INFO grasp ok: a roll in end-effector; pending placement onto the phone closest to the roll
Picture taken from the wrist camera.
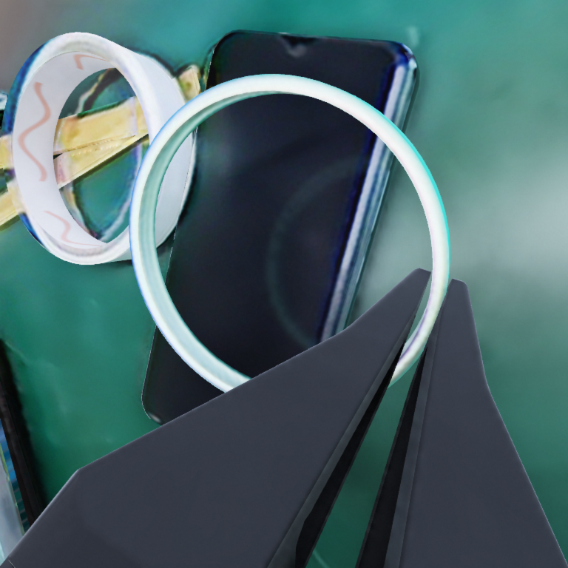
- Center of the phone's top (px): [250, 264]
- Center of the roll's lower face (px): [277, 256]
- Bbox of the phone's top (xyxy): [135, 27, 422, 505]
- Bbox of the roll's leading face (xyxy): [146, 78, 449, 400]
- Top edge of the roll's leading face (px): [256, 81]
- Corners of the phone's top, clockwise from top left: [215, 27], [422, 41], [287, 505], [135, 413]
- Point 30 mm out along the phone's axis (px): [197, 266]
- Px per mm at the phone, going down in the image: 2.8
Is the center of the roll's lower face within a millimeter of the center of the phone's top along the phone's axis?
No
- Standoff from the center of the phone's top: 33.8 mm
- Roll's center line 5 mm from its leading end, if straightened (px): [267, 256]
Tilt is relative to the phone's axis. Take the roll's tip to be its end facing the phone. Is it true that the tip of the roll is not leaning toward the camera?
Yes
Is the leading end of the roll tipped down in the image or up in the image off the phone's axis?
Up
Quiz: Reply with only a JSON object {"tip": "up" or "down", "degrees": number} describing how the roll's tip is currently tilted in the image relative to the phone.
{"tip": "up", "degrees": 14}
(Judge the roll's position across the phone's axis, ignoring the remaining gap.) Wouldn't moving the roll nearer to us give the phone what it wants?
No
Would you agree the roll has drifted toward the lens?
Yes
